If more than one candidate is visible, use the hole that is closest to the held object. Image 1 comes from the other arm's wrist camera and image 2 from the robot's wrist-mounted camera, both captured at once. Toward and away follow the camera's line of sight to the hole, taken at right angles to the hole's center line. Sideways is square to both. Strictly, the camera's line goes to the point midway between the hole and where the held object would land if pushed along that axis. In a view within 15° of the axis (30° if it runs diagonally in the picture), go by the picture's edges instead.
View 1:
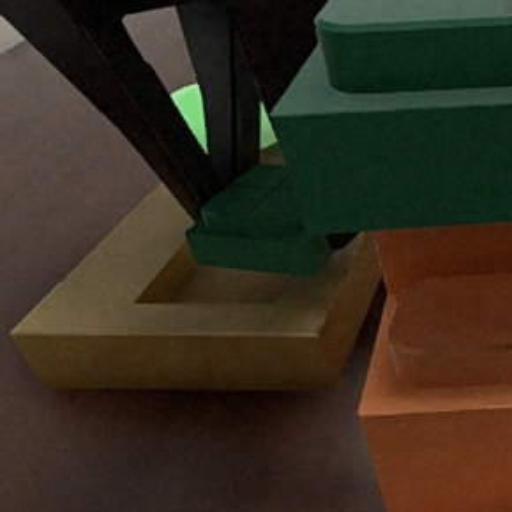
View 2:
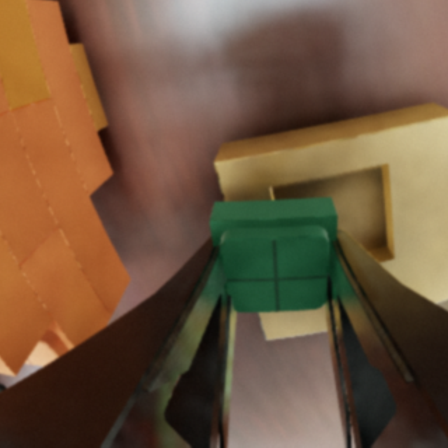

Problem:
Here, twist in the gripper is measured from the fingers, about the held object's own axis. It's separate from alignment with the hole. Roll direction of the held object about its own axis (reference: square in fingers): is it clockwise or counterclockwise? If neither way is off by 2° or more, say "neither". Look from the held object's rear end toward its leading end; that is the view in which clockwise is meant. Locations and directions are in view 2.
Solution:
neither
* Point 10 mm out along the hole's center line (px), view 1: (223,229)
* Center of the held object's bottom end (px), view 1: (287,236)
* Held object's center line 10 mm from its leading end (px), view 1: (279,202)
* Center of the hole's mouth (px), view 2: (337,227)
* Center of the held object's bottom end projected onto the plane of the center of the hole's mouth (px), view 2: (274,227)

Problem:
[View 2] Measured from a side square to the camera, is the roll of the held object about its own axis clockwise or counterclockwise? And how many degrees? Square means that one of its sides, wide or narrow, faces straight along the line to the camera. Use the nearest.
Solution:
Counterclockwise, 1.2°

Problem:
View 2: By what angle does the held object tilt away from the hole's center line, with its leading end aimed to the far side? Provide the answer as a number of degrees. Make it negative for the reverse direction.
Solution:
-3.5

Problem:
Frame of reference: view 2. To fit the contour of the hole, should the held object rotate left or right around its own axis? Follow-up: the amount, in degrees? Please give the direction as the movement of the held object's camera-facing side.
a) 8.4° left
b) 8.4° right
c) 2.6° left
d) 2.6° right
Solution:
a

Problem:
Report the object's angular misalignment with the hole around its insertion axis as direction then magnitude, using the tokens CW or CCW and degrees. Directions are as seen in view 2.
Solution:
CW 8.4
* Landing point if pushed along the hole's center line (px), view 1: (298,269)
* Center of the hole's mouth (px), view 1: (234,259)
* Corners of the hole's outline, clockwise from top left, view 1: (201,221), (322,221), (274,304), (132,303)
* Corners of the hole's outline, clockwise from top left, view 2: (269,187), (388,163), (394,259), (290,281)
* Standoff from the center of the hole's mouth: 10.8 mm
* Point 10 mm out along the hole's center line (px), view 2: (343,244)
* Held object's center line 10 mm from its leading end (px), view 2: (275,269)
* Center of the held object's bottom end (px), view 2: (275,246)

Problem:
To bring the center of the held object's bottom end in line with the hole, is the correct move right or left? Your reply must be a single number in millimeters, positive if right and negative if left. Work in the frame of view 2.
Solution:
19.3

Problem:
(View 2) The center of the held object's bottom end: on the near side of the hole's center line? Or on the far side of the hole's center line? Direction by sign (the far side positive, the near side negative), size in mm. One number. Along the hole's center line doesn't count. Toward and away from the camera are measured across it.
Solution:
-4.3
